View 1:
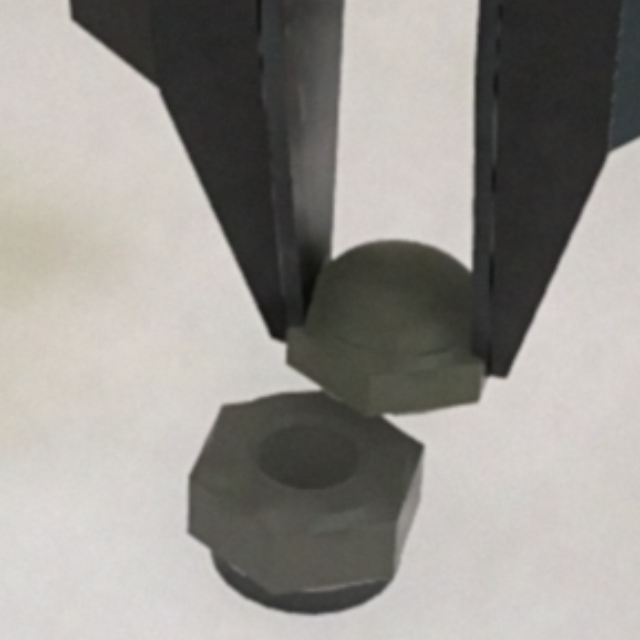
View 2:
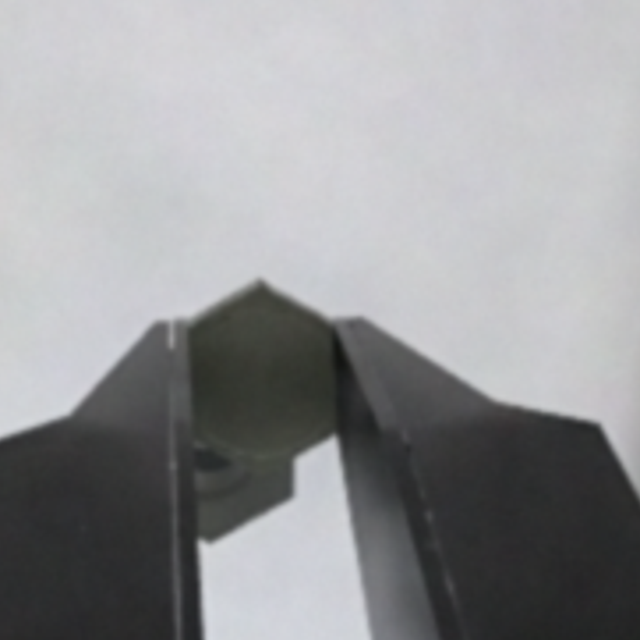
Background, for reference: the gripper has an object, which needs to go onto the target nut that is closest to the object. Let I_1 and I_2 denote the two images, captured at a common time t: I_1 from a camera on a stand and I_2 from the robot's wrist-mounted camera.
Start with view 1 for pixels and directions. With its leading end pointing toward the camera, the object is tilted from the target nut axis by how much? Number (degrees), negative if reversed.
0
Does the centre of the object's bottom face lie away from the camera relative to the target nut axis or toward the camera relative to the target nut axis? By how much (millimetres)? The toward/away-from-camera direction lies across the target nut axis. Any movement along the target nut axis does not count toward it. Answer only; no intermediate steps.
away, 6.5 mm
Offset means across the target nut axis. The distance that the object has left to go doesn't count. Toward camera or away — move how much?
6.5 mm toward the camera.
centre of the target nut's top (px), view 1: x=309, y=450
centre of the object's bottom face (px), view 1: x=393, y=360
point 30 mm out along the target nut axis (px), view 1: x=331, y=57
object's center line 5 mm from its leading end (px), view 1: x=398, y=299
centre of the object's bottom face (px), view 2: x=258, y=370
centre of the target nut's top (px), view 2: x=209, y=451
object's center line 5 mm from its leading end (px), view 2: x=261, y=384
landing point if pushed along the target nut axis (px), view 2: x=256, y=362
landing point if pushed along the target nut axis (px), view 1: x=390, y=396
